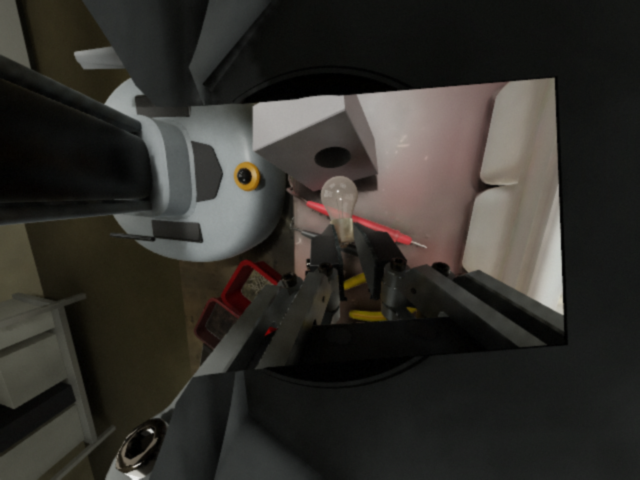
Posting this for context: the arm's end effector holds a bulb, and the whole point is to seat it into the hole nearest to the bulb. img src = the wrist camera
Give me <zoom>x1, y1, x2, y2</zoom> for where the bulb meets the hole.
<zoom>240, 80, 430, 270</zoom>
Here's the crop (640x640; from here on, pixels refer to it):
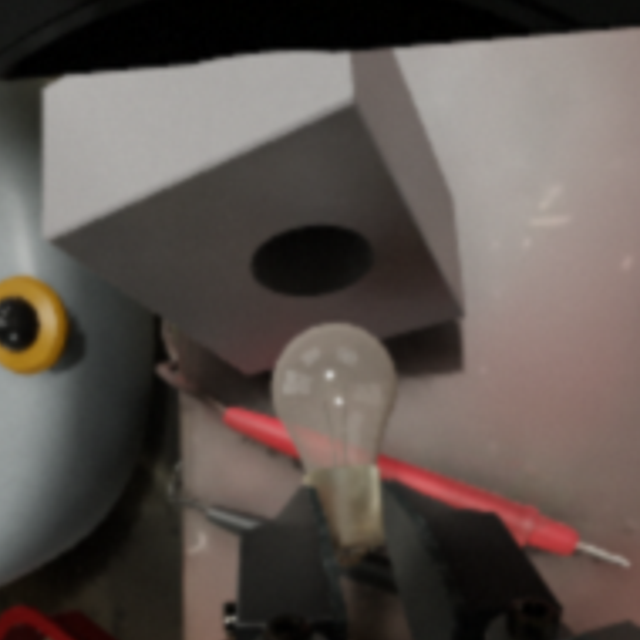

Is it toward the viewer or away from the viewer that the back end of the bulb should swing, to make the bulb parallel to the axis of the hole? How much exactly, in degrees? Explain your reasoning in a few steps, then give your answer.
If it were straight, the bulb would be seen about 63° from end-on
It's seen about 71° from end-on
Its back end leans 71 - 63 = 8° away from the viewer, so its leading end points toward the viewer
Final answer: Toward, 8 deg

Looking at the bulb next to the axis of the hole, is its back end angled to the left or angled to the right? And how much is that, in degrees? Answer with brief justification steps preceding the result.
Leading end at (328,327)
30 mm back along its center line: (341,474)
If it were straight, that would be at (338,470)
The difference has a component of 2.9 px to the right
At about 5.07 px/mm, that's 2.9 / 5.07 = 0.6 mm
Its back end leans asin(0.6 / 30) = 1° that way, so its leading end points to the left
Final answer: Right, 1 deg

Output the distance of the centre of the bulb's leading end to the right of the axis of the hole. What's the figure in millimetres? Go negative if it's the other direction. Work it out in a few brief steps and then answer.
Leading end at (328,327), hole at (312,264)
Gap along the axis ≈ 15.0 mm
Pushed straight in, it lands at (323,259)
Its miss has a component of 11.5 px to the right
Scale that way ≈ 4.85 px/mm
Offset = 11.5 / 4.85 = 2.4 mm
Final answer: 2.4

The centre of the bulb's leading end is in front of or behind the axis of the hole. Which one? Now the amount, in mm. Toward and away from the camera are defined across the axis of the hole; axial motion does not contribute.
In front, 1.1 mm

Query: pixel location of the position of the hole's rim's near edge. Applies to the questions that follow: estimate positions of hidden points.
(308,225)
